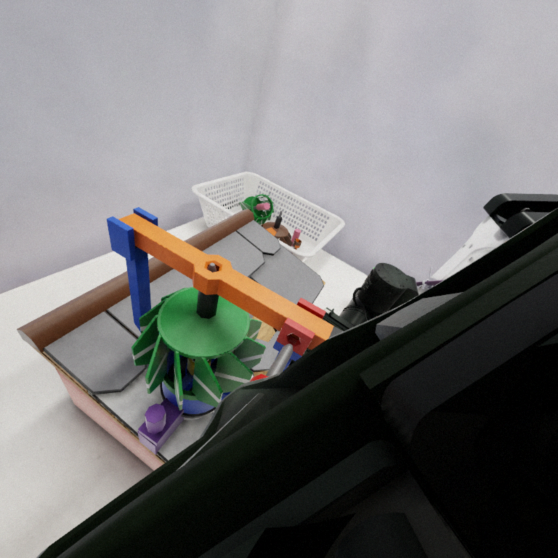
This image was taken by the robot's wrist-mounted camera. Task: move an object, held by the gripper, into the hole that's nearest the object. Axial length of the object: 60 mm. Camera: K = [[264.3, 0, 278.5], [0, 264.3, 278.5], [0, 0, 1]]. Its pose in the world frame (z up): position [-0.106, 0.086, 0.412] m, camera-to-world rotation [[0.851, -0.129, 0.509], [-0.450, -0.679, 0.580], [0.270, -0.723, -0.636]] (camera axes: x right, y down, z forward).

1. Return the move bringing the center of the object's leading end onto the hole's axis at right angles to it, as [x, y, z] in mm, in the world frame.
[-0.1, 0.2, -3.5]
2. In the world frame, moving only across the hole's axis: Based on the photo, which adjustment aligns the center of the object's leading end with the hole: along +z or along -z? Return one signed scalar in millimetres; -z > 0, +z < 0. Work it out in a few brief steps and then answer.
Move right ≈ -0.1 mm, along [0.58, -0.81, -0.02]
Move to the far side ≈ 3.5 mm, along [-0.01, 0.02, -1.00]
z: -0.1 × -0.02 + 3.5 × -1.0 = -3.5 mm
Answer: 3.5
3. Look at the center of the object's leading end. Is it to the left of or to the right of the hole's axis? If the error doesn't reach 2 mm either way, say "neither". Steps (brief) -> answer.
Leading end at (290, 346), hole at (293, 339)
Gap along the axis ≈ 7.9 mm
Pushed straight in, it lands at (295, 336)
Its miss has a component of 0.3 px right
Scale that way ≈ 1.77 px/mm
Offset = 0.3 / 1.77 = 0.2 mm
Answer: neither
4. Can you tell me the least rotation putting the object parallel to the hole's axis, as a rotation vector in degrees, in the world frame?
[7, -9, 0]
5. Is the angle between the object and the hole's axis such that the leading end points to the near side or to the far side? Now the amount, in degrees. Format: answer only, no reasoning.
far side, 11 degrees
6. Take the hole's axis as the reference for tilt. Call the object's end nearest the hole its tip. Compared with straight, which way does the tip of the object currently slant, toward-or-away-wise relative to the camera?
Away from the camera
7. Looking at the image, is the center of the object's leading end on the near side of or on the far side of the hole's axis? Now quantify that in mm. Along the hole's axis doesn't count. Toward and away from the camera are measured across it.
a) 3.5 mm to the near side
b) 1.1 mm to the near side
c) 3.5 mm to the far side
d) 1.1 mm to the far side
a
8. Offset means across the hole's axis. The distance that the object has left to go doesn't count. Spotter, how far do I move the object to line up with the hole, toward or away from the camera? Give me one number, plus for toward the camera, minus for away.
-3.5 mm
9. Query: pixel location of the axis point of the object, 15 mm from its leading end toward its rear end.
(280, 363)
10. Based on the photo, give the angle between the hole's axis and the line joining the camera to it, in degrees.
50 degrees
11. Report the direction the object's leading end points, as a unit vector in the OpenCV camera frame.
[0.36, -0.36, 0.86]
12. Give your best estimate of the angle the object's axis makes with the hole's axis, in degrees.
11 degrees
